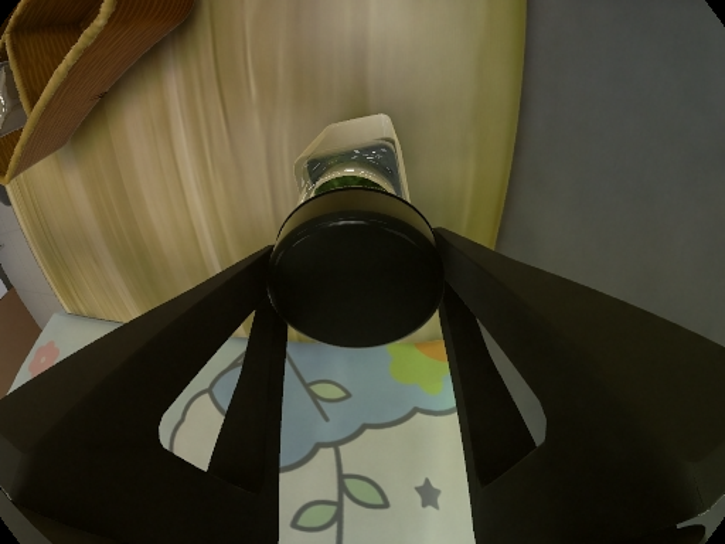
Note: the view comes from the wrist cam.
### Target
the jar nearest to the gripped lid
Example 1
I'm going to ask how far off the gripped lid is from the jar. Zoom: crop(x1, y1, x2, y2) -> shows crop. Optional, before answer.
crop(200, 100, 490, 390)
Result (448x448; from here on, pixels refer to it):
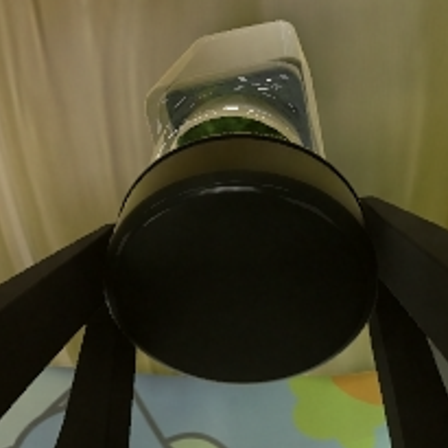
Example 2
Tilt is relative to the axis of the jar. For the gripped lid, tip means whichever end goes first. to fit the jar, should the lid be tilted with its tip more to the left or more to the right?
right
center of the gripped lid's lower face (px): (241, 250)
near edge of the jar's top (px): (244, 104)
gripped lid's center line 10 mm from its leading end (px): (240, 289)
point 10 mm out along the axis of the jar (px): (228, 211)
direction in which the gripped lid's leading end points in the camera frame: [0.00, -0.63, 0.78]
